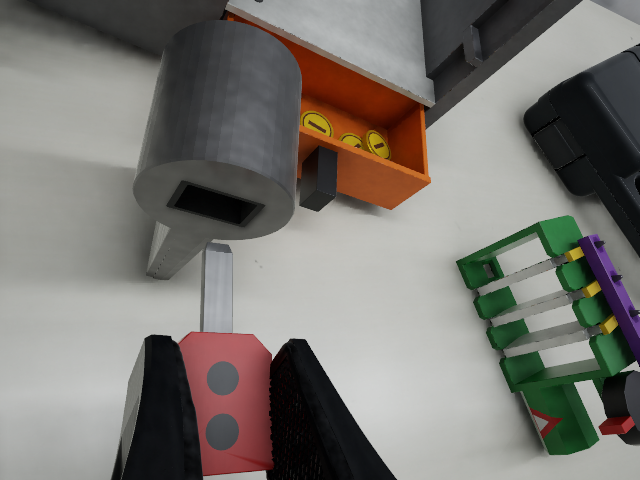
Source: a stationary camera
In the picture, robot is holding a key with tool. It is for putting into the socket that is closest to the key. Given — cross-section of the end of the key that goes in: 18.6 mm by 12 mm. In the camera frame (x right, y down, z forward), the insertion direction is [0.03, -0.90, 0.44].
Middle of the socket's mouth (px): [215, 205]
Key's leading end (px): [217, 243]
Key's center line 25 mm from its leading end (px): [216, 333]
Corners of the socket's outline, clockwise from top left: [187, 184], [257, 205], [239, 224], [173, 206]
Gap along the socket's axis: 12.2 mm
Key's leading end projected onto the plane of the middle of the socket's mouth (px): [222, 205]
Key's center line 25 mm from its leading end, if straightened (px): [206, 331]
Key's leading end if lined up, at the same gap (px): [210, 243]

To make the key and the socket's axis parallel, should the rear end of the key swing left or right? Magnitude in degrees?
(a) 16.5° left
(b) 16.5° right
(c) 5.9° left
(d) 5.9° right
c

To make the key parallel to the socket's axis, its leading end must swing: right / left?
Right

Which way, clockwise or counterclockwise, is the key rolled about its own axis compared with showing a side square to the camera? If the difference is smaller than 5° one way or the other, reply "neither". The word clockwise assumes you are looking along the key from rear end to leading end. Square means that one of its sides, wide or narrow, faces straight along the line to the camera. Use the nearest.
Clockwise

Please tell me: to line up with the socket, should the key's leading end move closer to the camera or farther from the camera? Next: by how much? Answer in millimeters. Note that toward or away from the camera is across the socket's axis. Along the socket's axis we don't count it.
0.7 mm farther

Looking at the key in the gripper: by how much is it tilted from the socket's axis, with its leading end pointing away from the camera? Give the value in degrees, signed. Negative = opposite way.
-3.1

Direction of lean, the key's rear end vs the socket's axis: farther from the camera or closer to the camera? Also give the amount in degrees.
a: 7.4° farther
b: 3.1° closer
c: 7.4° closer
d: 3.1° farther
d
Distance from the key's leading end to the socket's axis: 2.1 mm
